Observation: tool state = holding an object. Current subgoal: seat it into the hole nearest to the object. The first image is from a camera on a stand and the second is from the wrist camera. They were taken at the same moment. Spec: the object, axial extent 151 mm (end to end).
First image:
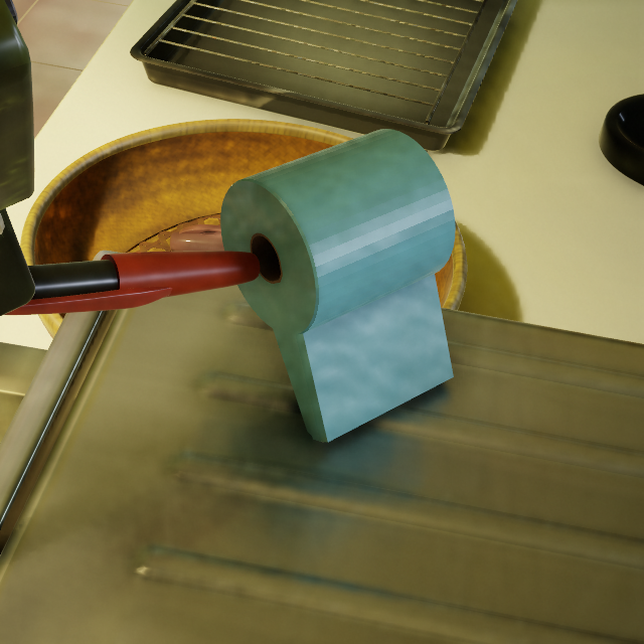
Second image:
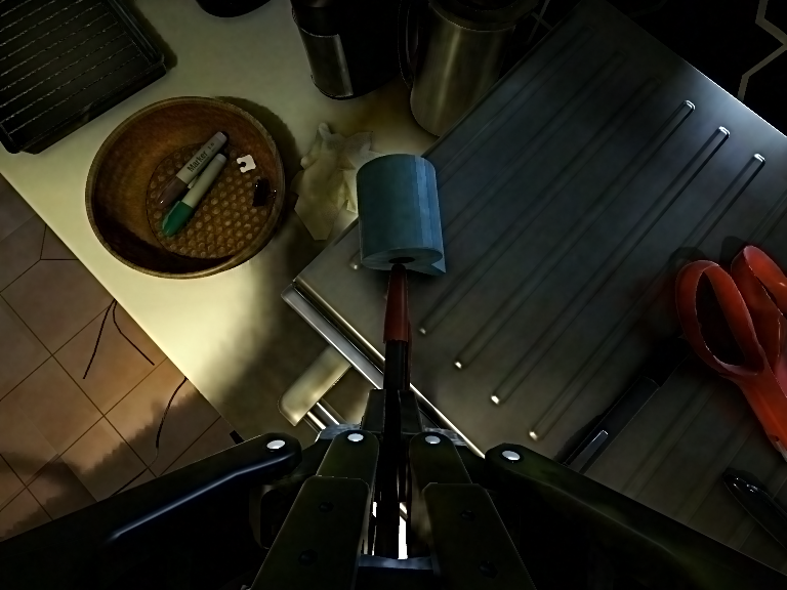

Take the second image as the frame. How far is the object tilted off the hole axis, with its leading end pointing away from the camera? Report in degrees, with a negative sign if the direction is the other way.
+14

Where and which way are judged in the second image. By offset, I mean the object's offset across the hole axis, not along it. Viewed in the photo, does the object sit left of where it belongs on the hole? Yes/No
Yes

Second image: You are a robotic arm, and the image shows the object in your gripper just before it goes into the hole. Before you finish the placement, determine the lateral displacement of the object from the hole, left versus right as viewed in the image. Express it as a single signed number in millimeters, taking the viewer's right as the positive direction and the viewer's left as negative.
-2 mm

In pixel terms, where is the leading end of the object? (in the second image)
[398, 266]

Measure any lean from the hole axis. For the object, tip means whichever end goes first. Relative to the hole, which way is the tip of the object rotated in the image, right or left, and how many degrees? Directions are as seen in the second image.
Right, 6 degrees

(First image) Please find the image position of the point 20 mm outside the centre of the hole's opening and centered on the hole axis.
[194, 288]

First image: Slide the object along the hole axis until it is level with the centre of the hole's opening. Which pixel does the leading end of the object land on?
[261, 263]

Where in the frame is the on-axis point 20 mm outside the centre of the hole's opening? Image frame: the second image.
[405, 302]

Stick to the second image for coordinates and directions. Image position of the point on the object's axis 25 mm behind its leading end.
[396, 316]

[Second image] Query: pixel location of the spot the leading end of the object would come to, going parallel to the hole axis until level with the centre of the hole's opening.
[398, 262]

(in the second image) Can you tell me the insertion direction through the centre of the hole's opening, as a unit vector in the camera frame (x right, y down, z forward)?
[-0.07, -0.99, 0.15]

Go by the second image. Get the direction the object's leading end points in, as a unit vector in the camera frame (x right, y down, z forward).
[0.05, -0.92, 0.38]

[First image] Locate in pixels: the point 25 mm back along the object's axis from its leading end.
[158, 274]

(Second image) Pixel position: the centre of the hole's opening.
[402, 260]

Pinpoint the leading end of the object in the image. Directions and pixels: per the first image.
[253, 266]

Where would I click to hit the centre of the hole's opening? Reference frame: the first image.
[266, 259]

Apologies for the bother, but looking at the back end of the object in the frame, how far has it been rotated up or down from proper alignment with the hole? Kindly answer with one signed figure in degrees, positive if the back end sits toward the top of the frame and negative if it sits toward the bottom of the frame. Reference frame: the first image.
+15°

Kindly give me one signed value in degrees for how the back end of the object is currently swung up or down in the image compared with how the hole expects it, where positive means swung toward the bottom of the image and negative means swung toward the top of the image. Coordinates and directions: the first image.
-15°
